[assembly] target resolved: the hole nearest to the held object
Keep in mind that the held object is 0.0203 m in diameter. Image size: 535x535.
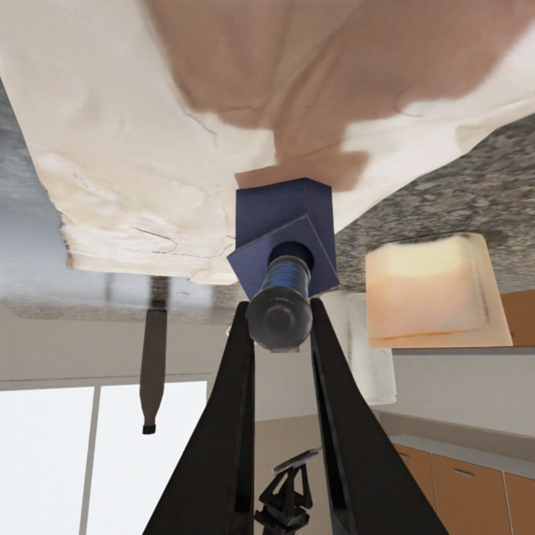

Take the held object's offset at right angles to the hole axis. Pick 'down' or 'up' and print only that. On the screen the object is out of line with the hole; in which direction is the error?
down

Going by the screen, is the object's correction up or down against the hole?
The correction is up on the screen.

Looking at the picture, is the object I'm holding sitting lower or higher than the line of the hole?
lower
